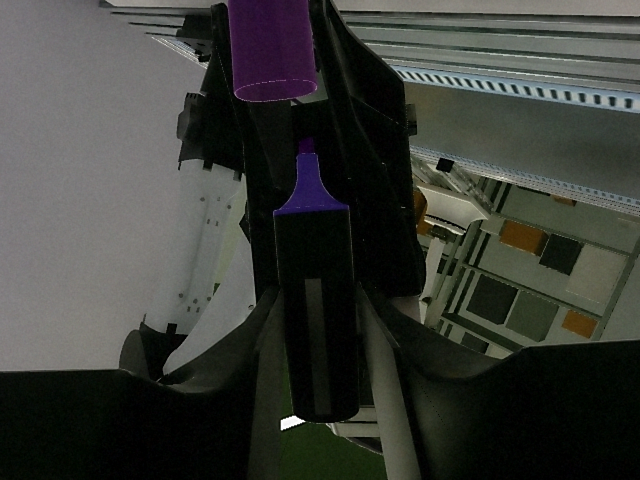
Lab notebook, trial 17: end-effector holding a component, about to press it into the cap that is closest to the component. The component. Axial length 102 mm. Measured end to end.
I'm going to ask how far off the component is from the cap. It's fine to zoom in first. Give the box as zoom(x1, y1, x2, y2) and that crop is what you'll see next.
zoom(160, 40, 370, 250)
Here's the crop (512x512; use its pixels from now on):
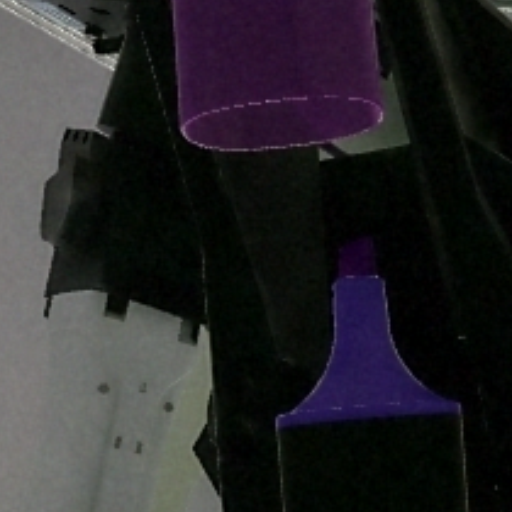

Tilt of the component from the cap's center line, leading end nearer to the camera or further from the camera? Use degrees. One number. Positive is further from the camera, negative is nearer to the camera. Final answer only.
-1

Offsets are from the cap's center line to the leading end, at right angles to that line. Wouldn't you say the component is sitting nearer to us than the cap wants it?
No

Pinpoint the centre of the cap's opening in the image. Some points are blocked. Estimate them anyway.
(283, 124)

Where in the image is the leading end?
(355, 237)

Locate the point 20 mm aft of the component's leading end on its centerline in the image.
(365, 370)

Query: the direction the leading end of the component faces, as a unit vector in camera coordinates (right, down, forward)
[-0.07, -1.00, 0.01]

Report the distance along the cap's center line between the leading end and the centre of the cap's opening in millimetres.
11.0 mm

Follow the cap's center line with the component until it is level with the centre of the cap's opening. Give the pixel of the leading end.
(349, 164)

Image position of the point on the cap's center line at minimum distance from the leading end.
(290, 206)

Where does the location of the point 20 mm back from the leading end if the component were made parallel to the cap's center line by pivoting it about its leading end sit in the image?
(367, 370)
